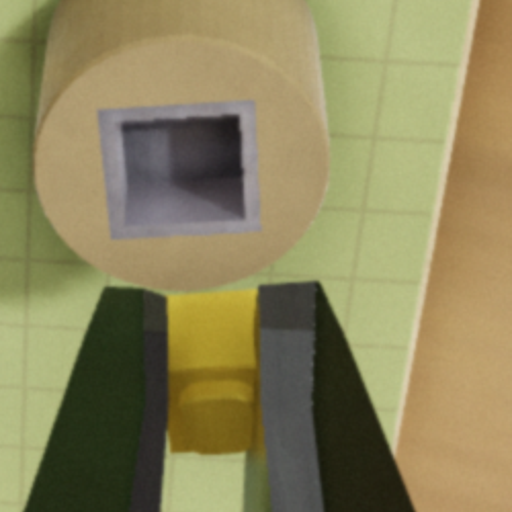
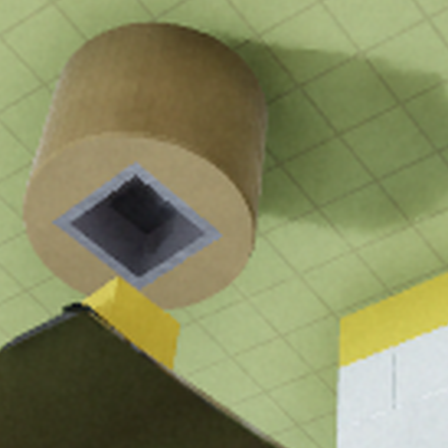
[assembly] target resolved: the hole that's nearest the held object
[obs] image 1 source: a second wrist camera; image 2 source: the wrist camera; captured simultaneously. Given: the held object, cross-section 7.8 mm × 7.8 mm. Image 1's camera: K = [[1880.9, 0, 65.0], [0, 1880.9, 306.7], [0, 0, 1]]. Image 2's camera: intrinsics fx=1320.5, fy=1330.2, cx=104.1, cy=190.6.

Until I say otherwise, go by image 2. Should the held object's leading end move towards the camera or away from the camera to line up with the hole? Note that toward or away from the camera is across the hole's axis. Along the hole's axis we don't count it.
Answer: Away
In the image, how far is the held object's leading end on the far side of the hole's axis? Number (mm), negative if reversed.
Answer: -4.7
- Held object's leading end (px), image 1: [217, 333]
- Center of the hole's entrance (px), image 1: [180, 171]
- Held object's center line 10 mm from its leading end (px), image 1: [218, 414]
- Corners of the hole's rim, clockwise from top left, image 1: [113, 122], [239, 114], [245, 219], [124, 226]
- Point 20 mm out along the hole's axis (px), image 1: [179, 312]
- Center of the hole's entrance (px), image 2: [137, 228]
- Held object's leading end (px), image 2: [121, 318]
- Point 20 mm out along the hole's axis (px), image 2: [109, 371]
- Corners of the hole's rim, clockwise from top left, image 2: [69, 223], [135, 175], [206, 233], [138, 278]
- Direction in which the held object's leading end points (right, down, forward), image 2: [0.16, -0.65, 0.74]
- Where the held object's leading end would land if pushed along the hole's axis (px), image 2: [145, 195]
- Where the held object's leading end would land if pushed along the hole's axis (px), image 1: [214, 209]
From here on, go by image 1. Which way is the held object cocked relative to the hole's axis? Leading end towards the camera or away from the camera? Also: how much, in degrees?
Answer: Away, 1°
